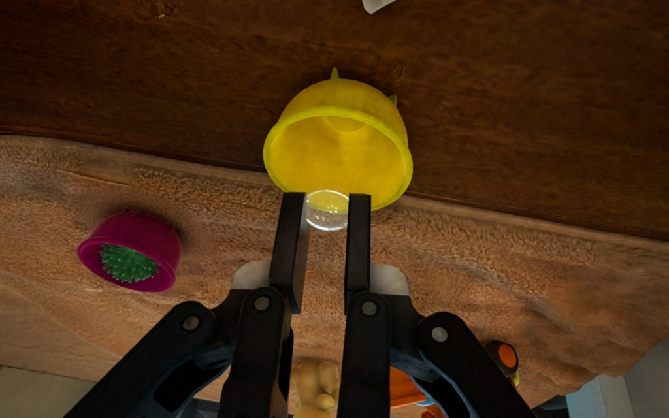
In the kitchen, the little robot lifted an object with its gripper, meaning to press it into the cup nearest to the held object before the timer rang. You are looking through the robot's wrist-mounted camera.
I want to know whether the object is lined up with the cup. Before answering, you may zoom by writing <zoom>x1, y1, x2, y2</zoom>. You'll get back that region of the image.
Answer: <zoom>210, 0, 470, 260</zoom>
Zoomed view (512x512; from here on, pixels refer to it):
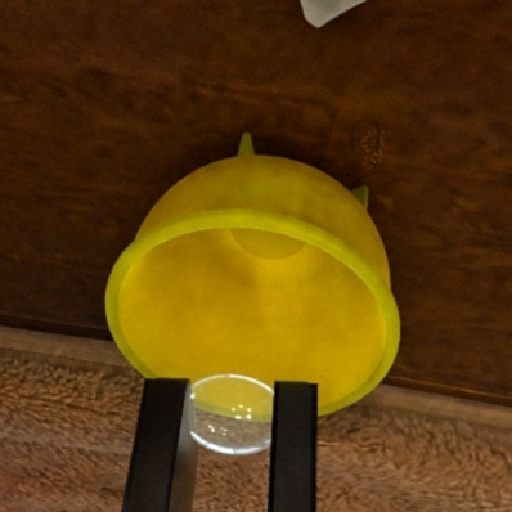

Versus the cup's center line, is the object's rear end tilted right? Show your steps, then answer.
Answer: Leading end at (234, 402)
10 mm back along its center line: (230, 446)
If it were straight, that would be at (225, 447)
The difference has a component of 4.0 px right
At about 5.71 px/mm, that's 4.0 / 5.71 = 0.7 mm
Its rear end leans asin(0.7 / 10) = 4° that way, so its leading end points left
Answer: yes

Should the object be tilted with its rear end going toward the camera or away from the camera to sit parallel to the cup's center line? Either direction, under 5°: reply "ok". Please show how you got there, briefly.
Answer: If it were straight, the object would be seen about 53° from end-on
It's seen about 50° from end-on
Its rear end leans 53 - 50 = 3° toward the camera, so its leading end points away from the camera
Answer: ok

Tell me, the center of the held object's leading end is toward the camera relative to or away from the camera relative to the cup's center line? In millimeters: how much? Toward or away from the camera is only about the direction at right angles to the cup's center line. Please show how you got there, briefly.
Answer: Leading end at (234, 402), cup at (249, 334)
Gap along the axis ≈ 21.5 mm
Pushed straight in, it lands at (250, 317)
Its miss has a component of 16.6 px toward the camera
Scale that way ≈ 3.38 px/mm
Offset = 16.6 / 3.38 = 4.9 mm
Answer: toward, 4.9 mm

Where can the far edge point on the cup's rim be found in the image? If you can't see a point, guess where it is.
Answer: (234, 413)

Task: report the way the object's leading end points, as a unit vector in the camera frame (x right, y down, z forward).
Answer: [0.06, -0.77, 0.64]
